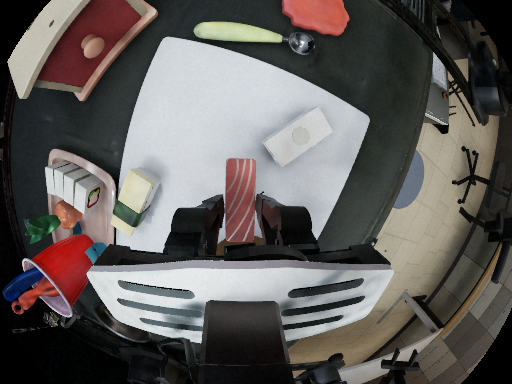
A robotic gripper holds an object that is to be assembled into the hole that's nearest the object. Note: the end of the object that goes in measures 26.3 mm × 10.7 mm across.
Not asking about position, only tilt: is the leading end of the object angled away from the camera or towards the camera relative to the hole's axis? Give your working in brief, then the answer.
If it were straight, the object would be seen about 58° from end-on
It's seen about 70° from end-on
Its tail end leans 70 - 58 = 12° away from the camera, so its leading end points towards the camera
=> towards
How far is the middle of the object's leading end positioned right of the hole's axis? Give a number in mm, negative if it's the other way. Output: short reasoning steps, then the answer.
Leading end at (239, 239), hole at (239, 248)
Gap along the axis ≈ 13.0 mm
Pushed straight in, it lands at (241, 250)
Its miss has a component of 1.1 px right
Scale that way ≈ 1.01 px/mm
Offset = 1.1 / 1.01 = 1.1 mm
=> 1.1
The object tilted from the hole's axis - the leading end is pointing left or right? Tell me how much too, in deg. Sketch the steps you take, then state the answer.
Leading end at (239, 239)
50 mm back along its center line: (240, 186)
If it were straight, that would be at (232, 189)
The difference has a component of 8.7 px right
At about 1.15 px/mm, that's 8.7 / 1.15 = 7.6 mm
Its tail end leans asin(7.6 / 50) = 9° that way, so its leading end points left
=> left, 9°
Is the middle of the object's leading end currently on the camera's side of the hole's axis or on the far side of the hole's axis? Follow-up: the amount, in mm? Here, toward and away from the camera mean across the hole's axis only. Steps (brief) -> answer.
Leading end at (239, 239), hole at (239, 248)
Gap along the axis ≈ 13.0 mm
Pushed straight in, it lands at (241, 250)
Its miss has a component of 2.8 px towards the camera
Scale that way ≈ 0.57 px/mm
Offset = 2.8 / 0.57 = 4.9 mm
=> camera's side, 4.9 mm
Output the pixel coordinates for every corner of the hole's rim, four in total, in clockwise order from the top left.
(225, 246), (253, 243), (254, 250), (225, 253)
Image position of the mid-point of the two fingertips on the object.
(239, 200)
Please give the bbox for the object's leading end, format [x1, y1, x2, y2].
[226, 237, 253, 241]
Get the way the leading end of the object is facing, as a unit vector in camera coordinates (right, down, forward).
[-0.03, 0.99, 0.10]
